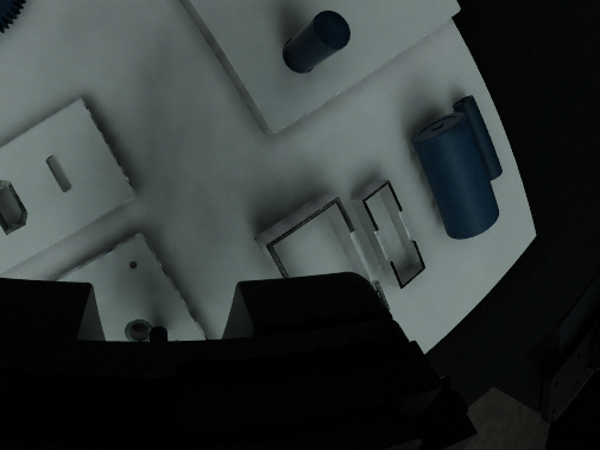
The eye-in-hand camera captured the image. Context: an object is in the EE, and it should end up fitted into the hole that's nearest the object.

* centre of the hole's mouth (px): (139, 331)
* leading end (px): (158, 333)
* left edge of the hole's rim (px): (129, 331)
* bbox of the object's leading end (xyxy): [149, 325, 167, 340]
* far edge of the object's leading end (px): (158, 340)
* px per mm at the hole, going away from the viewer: 1.9
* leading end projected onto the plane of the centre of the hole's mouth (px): (158, 330)

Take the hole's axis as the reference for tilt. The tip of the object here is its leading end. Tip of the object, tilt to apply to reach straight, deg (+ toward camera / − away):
-8°

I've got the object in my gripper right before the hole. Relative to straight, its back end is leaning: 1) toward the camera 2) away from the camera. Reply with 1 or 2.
2
